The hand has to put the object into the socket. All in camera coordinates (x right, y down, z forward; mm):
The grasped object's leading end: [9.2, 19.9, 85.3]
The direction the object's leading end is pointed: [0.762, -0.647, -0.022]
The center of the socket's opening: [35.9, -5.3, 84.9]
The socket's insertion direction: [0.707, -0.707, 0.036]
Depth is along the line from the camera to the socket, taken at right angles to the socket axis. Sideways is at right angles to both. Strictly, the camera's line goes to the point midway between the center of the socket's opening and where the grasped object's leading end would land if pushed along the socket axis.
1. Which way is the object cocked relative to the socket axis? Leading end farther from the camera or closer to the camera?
Closer

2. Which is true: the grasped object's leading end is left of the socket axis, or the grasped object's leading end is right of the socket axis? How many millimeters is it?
1.5 mm left

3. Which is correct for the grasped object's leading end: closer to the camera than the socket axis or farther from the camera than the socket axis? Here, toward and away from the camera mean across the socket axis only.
Farther

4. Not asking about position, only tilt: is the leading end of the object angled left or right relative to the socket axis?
Right
